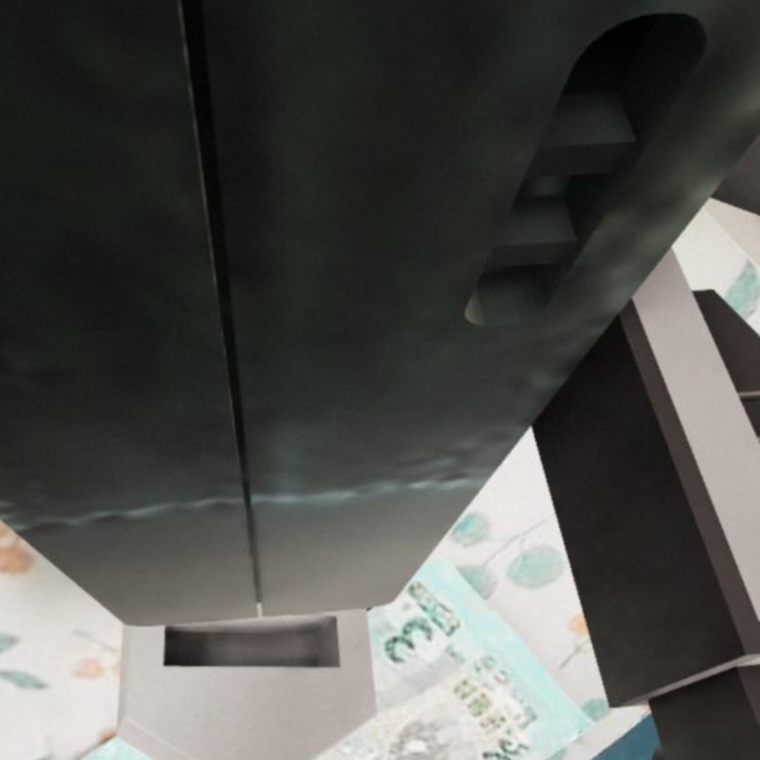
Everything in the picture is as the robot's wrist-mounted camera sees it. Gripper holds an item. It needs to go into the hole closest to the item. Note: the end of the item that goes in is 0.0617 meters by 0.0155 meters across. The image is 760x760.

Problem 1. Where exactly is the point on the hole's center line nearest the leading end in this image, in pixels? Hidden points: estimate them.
(334, 545)
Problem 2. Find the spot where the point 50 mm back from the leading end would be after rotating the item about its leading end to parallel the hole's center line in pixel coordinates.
(313, 503)
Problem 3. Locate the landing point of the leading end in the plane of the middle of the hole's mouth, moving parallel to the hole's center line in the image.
(199, 670)
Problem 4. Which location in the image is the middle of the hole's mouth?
(253, 640)
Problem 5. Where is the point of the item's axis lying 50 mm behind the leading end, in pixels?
(252, 527)
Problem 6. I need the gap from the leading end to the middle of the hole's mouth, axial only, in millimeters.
101.3 mm
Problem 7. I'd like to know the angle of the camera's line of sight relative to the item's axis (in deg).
12°
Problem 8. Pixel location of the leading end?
(258, 584)
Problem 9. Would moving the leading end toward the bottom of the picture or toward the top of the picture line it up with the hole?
Up
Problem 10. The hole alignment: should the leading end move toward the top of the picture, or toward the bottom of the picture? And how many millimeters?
Up, 11.5 mm
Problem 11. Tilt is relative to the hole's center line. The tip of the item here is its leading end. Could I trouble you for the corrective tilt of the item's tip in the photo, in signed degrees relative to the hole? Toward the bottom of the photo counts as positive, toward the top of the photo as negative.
+6°
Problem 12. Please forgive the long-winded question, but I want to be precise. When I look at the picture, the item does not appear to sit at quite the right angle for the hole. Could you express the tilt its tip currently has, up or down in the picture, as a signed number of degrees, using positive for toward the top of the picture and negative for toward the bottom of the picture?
+6°
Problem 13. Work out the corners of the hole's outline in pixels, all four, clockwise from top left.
(165, 612), (336, 616), (340, 667), (163, 666)
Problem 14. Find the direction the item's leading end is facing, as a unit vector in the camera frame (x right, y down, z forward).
[-0.01, 0.42, 0.91]
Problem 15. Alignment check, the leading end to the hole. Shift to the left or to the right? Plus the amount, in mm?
Right, 19.5 mm
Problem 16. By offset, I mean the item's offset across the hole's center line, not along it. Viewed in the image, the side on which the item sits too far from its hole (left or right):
Left
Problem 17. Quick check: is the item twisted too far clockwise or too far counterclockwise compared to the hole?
counterclockwise
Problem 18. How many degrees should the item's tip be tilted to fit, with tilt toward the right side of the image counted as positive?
-13°
